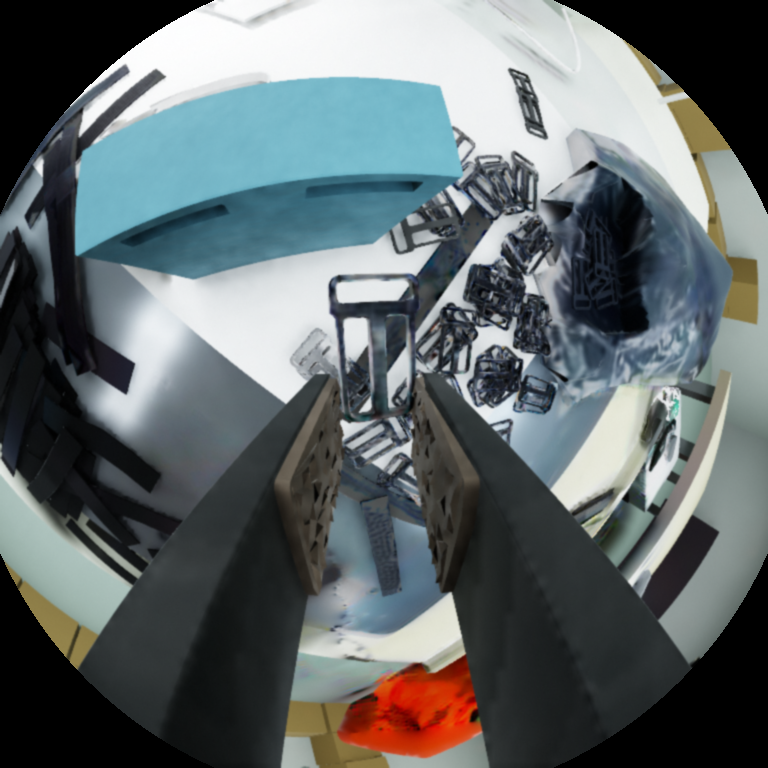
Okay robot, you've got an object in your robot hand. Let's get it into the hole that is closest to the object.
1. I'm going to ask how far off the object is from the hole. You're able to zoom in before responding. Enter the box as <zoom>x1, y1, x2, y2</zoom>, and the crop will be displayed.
<zoom>220, 130, 560, 470</zoom>
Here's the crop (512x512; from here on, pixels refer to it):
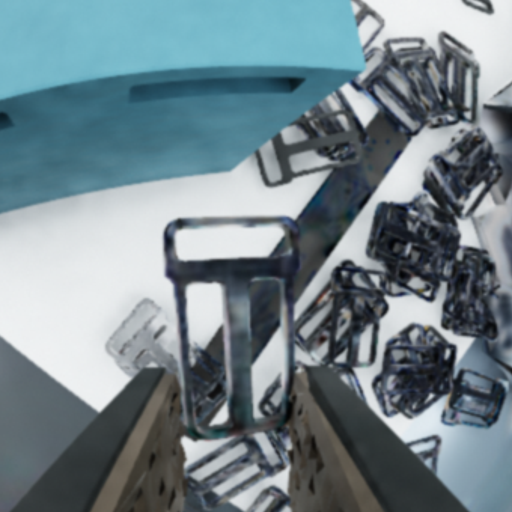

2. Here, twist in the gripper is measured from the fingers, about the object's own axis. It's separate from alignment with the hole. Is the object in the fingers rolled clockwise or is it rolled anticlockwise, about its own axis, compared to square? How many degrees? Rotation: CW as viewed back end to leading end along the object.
17° clockwise

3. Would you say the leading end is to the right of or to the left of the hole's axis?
Left

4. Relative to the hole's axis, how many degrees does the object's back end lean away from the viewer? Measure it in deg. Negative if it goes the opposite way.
-1

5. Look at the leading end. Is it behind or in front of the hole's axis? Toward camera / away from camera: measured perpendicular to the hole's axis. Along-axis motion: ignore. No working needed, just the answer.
Behind

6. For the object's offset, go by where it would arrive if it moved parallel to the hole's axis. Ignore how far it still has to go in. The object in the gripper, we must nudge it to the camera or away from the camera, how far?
To the camera, 3.2 mm.

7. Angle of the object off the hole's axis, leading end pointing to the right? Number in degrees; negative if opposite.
6

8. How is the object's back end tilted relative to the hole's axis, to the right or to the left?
Left

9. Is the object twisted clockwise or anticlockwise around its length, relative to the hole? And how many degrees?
2° clockwise

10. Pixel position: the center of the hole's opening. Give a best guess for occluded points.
(218, 86)

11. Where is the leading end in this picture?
(232, 216)

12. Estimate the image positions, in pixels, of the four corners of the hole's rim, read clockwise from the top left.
(129, 86), (308, 77), (291, 93), (128, 103)

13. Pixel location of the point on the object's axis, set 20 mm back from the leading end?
(238, 342)

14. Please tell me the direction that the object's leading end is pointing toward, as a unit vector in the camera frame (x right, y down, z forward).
[-0.04, -0.95, -0.29]

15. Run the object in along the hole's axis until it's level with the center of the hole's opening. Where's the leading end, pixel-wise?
(213, 94)
